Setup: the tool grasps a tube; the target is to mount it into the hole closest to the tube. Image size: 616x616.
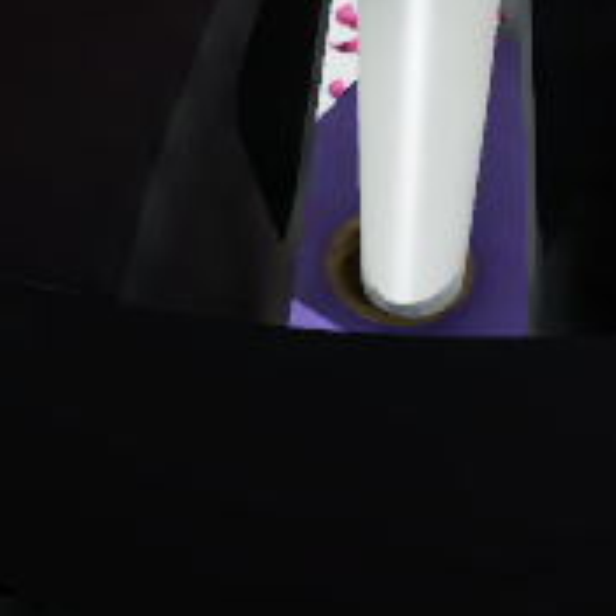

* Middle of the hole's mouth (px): [400, 264]
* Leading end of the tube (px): [412, 276]
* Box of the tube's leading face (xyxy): [362, 236, 462, 317]
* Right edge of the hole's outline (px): [460, 276]
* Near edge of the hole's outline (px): [386, 314]
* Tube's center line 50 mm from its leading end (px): [420, 143]
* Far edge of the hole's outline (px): [412, 217]
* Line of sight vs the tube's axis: 25°
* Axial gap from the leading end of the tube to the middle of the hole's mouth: 1.3 mm
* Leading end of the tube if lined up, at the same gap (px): [400, 262]
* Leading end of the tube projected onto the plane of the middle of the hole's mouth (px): [411, 279]

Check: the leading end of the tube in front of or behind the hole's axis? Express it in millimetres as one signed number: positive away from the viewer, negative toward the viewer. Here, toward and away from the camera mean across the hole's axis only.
-2.6

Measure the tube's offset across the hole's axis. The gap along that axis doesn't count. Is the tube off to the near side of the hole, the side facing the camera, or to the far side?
near

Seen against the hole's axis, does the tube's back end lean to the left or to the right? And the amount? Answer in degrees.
Left, 5°

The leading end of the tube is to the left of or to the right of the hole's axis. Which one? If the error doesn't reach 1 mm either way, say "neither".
Right
